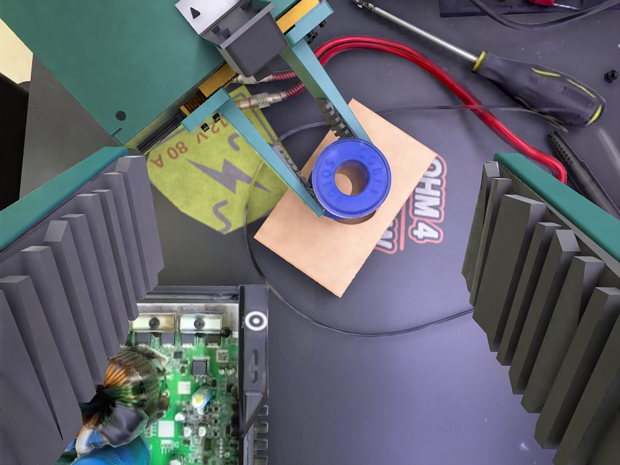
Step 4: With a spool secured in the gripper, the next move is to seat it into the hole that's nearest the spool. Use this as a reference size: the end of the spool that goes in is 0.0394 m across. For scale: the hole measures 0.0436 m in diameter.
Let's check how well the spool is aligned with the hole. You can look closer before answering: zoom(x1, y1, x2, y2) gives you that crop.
zoom(250, 120, 430, 300)
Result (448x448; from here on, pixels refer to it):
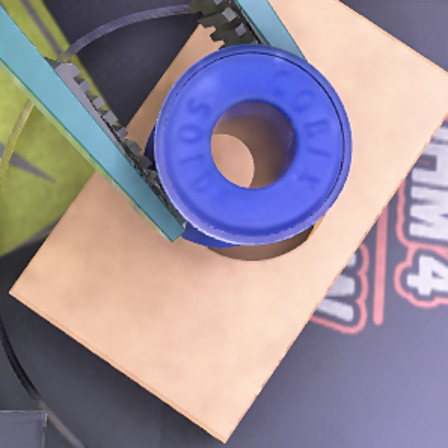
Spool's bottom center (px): (220,168)
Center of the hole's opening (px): (250,178)
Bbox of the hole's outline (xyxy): [169, 98, 333, 260]
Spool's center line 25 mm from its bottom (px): (235,158)
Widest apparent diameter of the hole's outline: 164 px
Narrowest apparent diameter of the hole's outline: 161 px
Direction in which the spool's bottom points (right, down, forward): [-0.07, -0.02, 1.00]
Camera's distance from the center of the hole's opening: 28.5 cm

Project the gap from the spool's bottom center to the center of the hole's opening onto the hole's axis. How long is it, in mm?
Unclear from nearly end-on: about 0 to 23 mm. A side view would help.
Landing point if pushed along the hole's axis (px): (216,181)
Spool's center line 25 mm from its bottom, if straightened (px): (227,143)

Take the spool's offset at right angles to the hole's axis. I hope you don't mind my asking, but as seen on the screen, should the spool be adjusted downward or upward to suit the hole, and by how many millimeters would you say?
Upward, 0.9 mm

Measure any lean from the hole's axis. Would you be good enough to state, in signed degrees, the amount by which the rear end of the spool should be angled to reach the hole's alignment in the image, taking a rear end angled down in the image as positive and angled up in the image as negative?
-8°

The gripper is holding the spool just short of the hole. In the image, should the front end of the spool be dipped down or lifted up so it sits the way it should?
down

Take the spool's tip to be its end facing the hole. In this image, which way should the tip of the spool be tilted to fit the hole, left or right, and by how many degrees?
Right, 4 degrees
